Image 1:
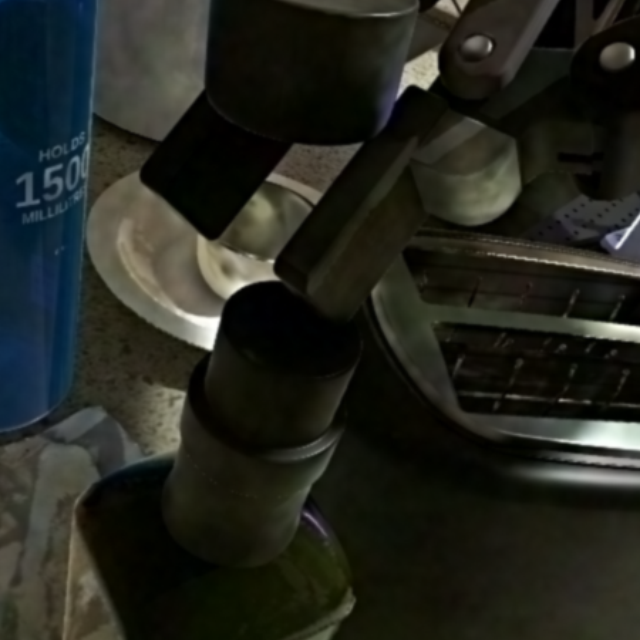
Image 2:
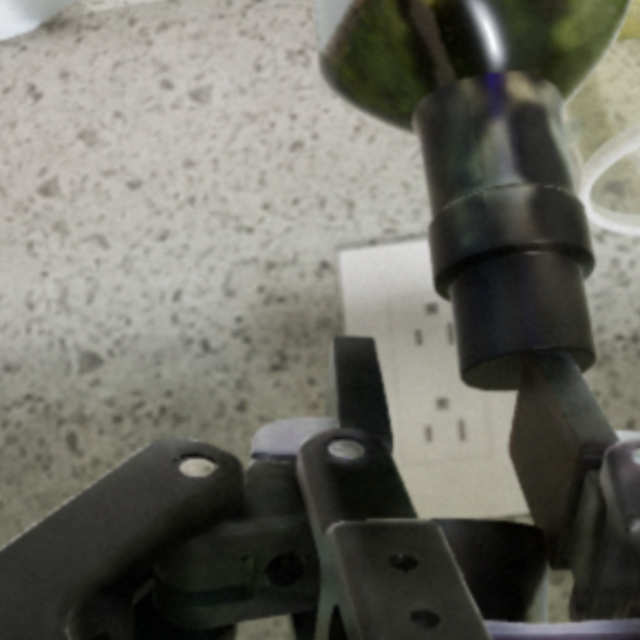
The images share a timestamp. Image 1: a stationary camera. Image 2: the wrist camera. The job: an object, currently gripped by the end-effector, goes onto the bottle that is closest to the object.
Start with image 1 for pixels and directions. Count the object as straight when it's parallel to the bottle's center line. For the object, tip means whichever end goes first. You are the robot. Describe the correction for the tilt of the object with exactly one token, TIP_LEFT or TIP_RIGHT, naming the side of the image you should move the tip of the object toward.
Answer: TIP_LEFT
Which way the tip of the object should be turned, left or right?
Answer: It should be turned to the left.
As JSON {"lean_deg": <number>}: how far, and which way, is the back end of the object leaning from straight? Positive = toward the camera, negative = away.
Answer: {"lean_deg": -2}
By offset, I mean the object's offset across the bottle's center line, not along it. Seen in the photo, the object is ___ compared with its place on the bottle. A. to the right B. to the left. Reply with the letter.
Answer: B
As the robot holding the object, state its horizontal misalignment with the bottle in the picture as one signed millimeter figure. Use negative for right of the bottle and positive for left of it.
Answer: +10.1 mm
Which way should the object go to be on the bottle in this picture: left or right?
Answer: right
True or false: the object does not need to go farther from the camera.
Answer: True
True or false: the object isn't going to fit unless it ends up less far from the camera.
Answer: True
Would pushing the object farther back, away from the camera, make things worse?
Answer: Yes
